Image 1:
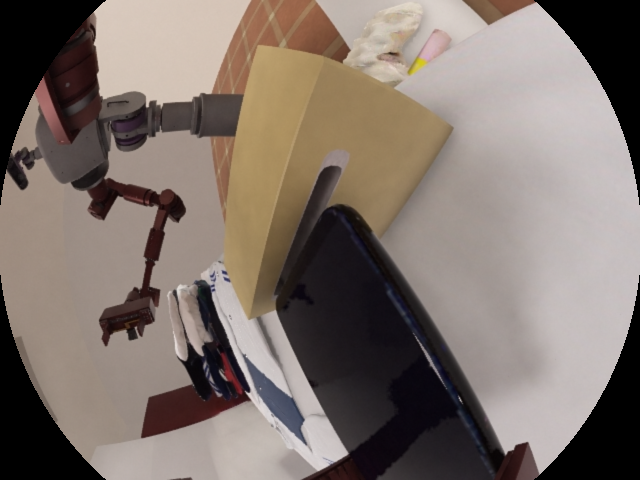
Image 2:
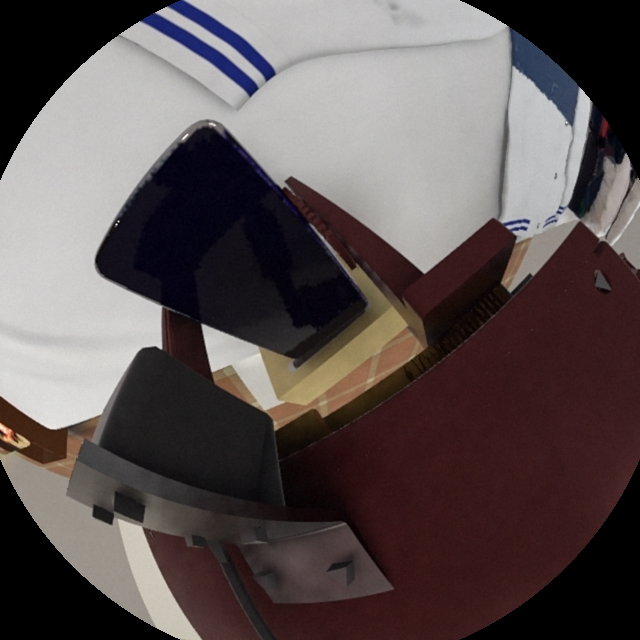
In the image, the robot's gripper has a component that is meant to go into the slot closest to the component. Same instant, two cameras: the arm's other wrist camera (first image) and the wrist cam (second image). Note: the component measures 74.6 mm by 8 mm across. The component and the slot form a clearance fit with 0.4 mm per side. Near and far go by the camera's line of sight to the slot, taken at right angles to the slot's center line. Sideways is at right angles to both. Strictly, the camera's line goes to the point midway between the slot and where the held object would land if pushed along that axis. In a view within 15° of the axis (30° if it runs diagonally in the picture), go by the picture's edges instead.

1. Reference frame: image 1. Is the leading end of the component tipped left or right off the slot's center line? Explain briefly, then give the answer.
Leading end at (299,262)
50 mm back along its center line: (357,375)
If it were straight, that would be at (371,367)
The difference has a component of 15.2 px left
At about 2.84 px/mm, that's 15.2 / 2.84 = 5.4 mm
Its tail end leans asin(5.4 / 50) = 6° that way, so its leading end points right
Answer: right
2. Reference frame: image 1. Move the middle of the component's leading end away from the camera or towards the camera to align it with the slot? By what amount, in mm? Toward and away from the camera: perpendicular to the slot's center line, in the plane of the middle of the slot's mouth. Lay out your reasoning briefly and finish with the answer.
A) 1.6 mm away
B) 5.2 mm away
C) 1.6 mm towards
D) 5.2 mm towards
Image 1: leading end at (299,262), slot at (298,248)
Image 2: leading end at (331,331), slot at (327,337)
Let g be the gap along the axis, d the offset away from image 1's camera, and s the offset to the right in image 1
s ≈ -3.2 mm
In image 1 it looks 5.0 mm out along the axis: 0.88 g + 0.48 d + 0.01 s = 5.0
In image 2 it looks -5.8 mm across the axis (down is positive): -0.98 d + 0.22 s = -5.8
Solving: g = 2.9 mm, d = 5.2 mm
Answer: D
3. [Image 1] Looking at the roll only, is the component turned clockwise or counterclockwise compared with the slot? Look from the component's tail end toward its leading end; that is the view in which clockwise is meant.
clockwise
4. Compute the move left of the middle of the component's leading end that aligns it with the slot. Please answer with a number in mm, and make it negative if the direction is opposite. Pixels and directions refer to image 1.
-3.2
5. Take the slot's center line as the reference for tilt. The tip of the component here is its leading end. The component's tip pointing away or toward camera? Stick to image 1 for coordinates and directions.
away
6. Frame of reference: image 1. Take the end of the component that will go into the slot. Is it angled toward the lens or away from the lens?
Away from the lens
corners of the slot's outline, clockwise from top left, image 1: (322,165), (344,165), (287,291), (272,297)
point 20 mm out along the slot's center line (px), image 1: (326,288)
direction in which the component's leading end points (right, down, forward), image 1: [-0.44, -0.76, 0.49]
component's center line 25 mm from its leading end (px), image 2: (316,320)
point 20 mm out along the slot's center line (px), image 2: (313,329)
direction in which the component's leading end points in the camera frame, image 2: [0.46, 0.33, 0.83]
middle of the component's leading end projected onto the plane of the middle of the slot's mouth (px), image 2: (333,332)
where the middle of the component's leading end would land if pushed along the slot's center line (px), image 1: (295,257)
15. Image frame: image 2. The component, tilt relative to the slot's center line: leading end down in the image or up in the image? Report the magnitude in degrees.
0°
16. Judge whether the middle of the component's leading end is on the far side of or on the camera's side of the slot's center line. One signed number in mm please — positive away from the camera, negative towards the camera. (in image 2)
-1.8
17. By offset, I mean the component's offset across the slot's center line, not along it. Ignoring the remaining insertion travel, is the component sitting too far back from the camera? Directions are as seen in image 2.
No.
